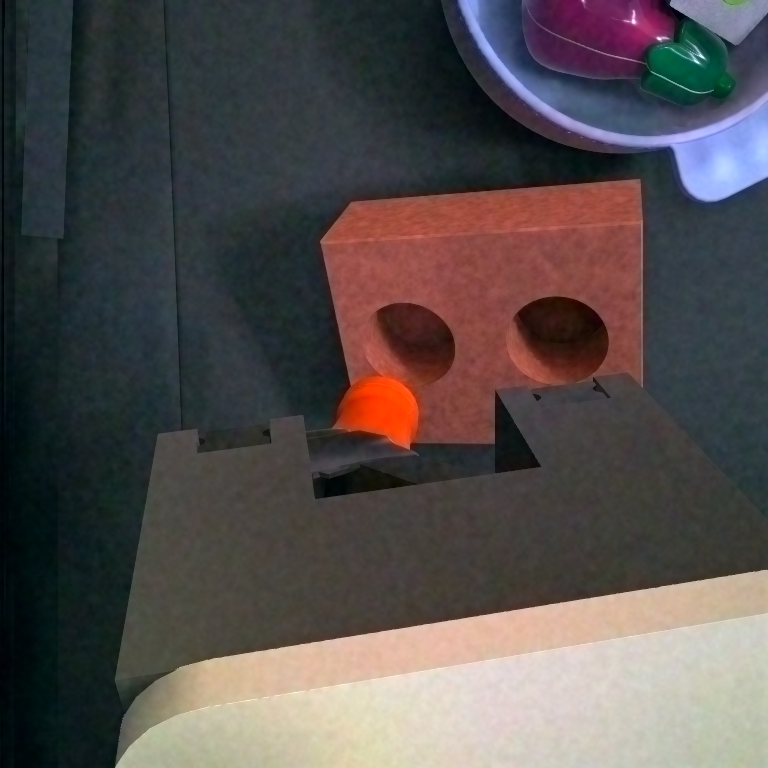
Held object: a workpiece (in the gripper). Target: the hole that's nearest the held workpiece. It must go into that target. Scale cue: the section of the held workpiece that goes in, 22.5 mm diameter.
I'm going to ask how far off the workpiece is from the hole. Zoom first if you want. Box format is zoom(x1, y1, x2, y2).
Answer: zoom(280, 250, 500, 470)
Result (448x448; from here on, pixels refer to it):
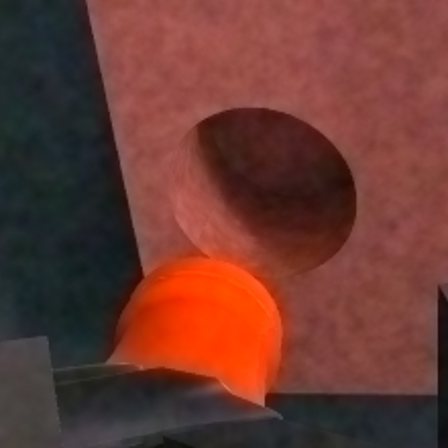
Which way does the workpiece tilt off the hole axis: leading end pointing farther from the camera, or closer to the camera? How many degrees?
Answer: Farther, 6 degrees
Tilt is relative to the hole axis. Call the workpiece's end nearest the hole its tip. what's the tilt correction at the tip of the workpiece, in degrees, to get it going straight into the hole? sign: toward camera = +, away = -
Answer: +6°
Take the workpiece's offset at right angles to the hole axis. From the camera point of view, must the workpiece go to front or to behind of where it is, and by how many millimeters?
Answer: To behind, 1.8 mm
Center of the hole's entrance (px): [261, 195]
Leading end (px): [204, 324]
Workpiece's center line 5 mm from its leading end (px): [198, 344]
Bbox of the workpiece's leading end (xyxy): [127, 254, 282, 392]
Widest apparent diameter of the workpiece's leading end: 157 px
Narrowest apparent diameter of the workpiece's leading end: 135 px
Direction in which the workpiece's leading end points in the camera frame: [0.15, -0.46, 0.88]
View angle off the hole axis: 32 degrees
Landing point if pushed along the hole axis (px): [265, 186]
